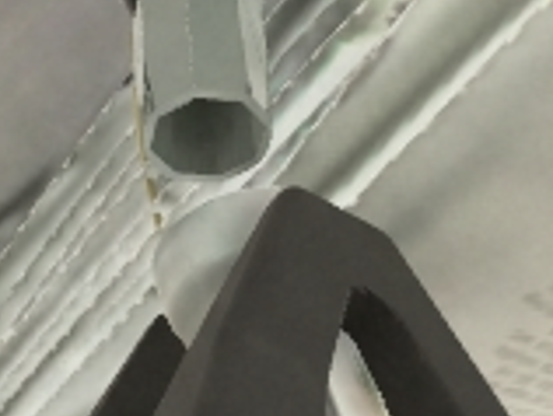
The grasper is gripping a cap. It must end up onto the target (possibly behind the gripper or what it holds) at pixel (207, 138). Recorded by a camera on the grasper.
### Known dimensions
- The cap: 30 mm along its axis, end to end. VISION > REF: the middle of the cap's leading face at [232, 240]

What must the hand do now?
Tilt the cap's rear end 12 degrees left and 9 degrees closer to the camera, pivoting on its leading end. Move the cap 1.5 mm left and 1.3 mm closer to the camera. Then guide it straight on.

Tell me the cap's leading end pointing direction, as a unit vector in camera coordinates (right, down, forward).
[-0.37, -0.83, 0.41]

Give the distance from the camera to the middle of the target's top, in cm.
13.5 cm

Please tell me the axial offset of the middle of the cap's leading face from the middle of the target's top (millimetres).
15.0 mm

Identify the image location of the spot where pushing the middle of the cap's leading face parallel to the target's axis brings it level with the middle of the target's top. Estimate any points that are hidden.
[220, 144]
